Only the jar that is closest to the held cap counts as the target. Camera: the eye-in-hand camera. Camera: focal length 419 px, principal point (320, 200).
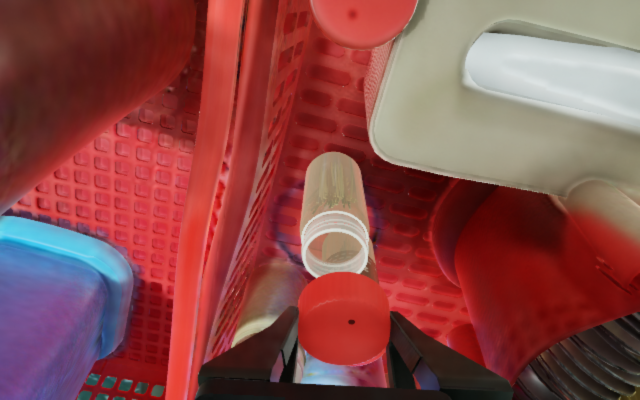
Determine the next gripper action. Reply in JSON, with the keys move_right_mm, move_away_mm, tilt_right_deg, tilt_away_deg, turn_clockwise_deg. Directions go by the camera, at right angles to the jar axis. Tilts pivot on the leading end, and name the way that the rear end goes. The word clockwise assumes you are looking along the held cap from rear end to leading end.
{"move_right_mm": -3.1, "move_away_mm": -8.8, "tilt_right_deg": 1, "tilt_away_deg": 0, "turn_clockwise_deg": 0}
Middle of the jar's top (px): (335, 257)
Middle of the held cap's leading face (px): (343, 307)
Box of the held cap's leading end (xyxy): [297, 271, 388, 339]
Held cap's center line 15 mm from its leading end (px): (343, 331)
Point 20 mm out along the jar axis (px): (335, 282)
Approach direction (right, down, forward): [0.02, -0.48, 0.88]
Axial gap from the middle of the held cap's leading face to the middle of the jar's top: 27.5 mm
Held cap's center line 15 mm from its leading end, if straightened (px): (344, 331)
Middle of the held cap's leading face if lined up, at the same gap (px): (335, 293)
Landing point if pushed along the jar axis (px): (341, 270)
